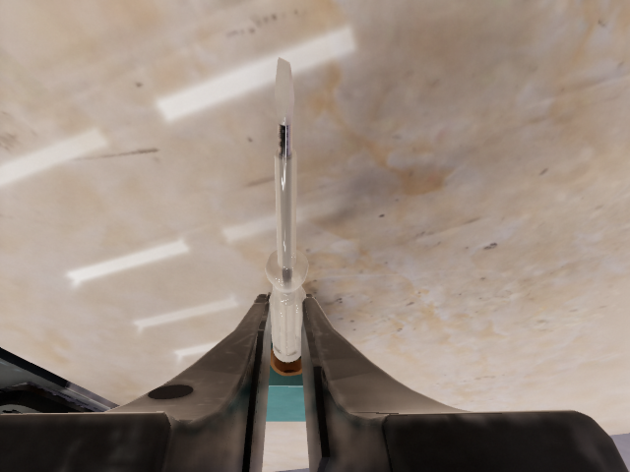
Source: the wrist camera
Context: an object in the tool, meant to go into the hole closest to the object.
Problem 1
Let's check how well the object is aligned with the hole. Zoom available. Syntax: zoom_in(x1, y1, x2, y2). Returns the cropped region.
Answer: zoom_in(200, 250, 340, 390)
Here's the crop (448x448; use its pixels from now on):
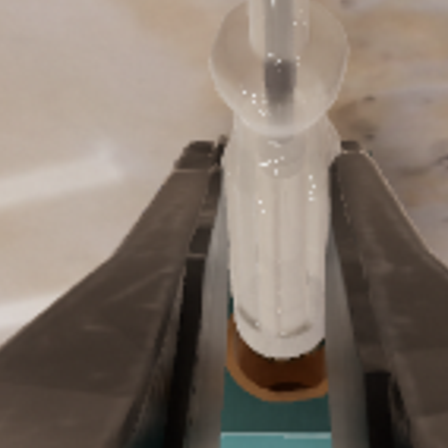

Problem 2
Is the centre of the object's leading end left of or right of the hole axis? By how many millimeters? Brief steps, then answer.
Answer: Leading end at (283, 326), hole at (286, 343)
Gap along the axis ≈ 1.2 mm
Pushed straight in, it lands at (284, 330)
Its miss has a component of 2.5 px left
Scale that way ≈ 6.64 px/mm
Offset = 2.5 / 6.64 = 0.4 mm
Answer: Left, 0.4 mm

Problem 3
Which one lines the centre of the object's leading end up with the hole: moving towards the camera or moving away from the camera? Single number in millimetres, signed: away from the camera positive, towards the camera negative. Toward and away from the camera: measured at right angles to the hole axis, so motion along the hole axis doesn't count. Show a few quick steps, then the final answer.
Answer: Leading end at (283, 326), hole at (286, 343)
Gap along the axis ≈ 1.2 mm
Pushed straight in, it lands at (284, 330)
Its miss has a component of 13.0 px away from the camera
Scale that way ≈ 6.2 px/mm
Offset = 13.0 / 6.2 = 2.1 mm
Answer: -2.1

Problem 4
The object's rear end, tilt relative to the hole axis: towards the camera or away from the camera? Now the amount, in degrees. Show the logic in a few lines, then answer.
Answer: If it were straight, the object would be seen about 27° from end-on
It's seen about 22° from end-on
Its rear end leans 27 - 22 = 5° towards the camera, so its leading end points away from the camera
Answer: Towards, 5°
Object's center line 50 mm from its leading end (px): (281, 162)
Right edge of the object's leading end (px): (325, 324)
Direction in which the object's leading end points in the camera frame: [-0.05, 0.64, 0.77]
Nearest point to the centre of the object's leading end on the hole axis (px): (286, 339)
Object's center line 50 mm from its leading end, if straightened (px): (277, 131)
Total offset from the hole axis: 2.1 mm
